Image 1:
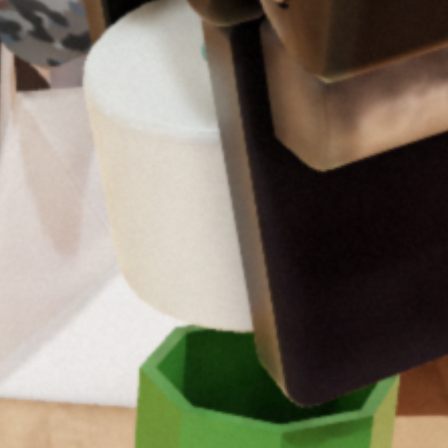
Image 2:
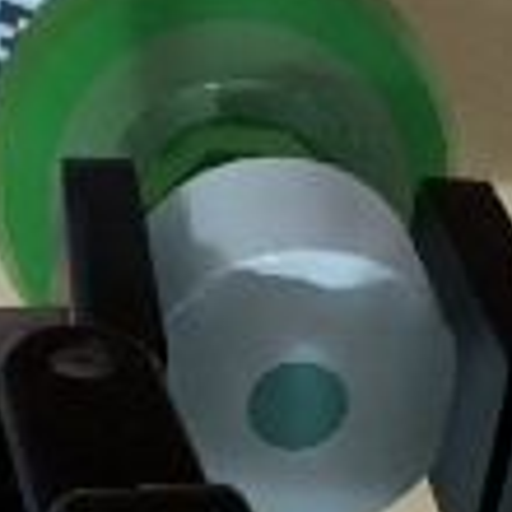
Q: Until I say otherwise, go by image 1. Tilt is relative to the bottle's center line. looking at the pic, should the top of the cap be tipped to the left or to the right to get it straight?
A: right
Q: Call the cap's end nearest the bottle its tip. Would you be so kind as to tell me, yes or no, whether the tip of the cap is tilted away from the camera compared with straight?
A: Yes
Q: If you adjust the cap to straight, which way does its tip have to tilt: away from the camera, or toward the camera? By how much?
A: Toward the camera, 11 degrees
